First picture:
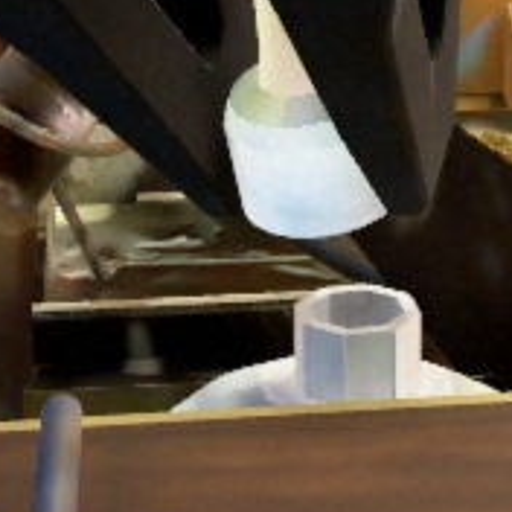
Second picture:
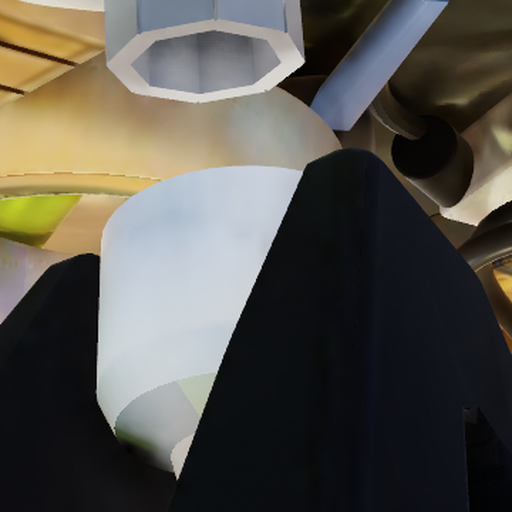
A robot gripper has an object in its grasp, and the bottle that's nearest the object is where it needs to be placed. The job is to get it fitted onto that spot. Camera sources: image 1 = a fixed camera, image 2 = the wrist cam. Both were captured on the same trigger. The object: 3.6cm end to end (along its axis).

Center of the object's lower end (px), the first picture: [327, 188]
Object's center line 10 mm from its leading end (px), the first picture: [308, 99]
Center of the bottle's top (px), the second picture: [206, 64]
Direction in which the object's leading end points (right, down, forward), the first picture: [0.16, 0.81, 0.56]
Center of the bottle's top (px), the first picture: [357, 308]
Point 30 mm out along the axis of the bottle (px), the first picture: [355, 14]
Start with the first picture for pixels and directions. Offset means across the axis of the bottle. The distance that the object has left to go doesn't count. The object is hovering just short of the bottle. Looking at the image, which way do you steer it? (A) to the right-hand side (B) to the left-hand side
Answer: A
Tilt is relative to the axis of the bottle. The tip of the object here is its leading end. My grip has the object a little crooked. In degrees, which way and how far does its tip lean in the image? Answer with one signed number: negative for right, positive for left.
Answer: -10°
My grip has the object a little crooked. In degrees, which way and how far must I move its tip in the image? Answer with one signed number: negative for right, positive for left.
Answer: 10°
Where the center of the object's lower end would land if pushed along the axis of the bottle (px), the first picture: [328, 310]
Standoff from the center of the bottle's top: 13 mm
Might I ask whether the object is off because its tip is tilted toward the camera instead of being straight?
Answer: No
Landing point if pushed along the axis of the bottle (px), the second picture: [230, 46]
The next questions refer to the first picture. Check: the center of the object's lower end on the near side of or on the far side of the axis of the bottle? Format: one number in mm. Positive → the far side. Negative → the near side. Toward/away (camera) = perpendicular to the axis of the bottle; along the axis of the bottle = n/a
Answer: 0
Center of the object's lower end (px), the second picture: [242, 246]
